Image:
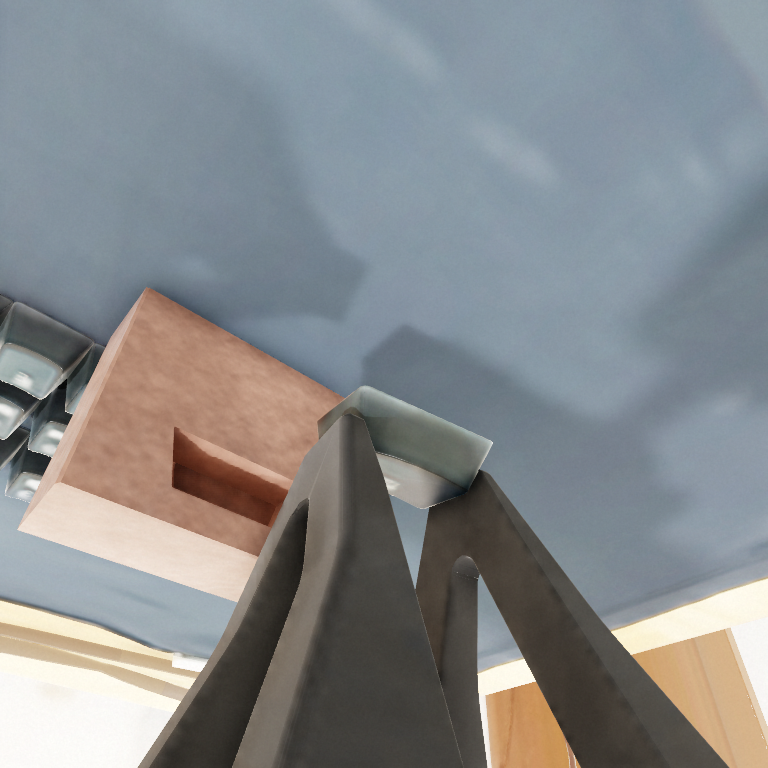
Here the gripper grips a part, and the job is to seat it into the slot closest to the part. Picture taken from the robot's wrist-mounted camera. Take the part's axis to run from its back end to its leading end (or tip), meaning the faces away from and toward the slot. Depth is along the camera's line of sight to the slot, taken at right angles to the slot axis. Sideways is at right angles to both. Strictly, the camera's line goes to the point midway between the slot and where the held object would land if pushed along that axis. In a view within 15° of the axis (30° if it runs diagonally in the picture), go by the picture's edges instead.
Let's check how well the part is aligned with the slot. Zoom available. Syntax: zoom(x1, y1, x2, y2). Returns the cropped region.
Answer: zoom(120, 320, 530, 730)
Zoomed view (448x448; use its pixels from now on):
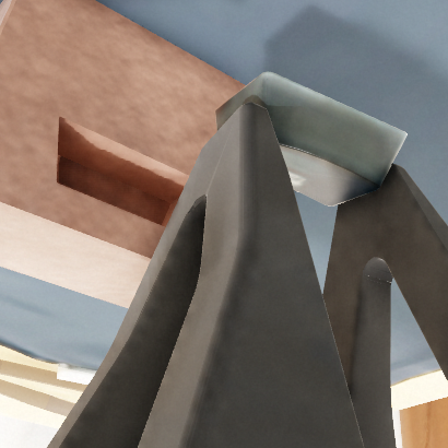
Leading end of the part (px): [278, 163]
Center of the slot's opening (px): [128, 178]
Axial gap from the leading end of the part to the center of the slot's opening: 22 mm
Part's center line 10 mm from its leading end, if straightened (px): [317, 137]
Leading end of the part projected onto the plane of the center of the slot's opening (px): [203, 214]
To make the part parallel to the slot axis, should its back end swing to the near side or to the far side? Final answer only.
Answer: Far side
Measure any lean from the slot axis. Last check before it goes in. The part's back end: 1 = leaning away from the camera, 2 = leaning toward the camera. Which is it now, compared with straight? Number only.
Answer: 2
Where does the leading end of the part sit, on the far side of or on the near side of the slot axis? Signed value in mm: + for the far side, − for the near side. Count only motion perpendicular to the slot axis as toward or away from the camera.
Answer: +10
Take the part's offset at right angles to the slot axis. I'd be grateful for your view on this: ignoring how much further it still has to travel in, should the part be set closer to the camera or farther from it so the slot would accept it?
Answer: closer
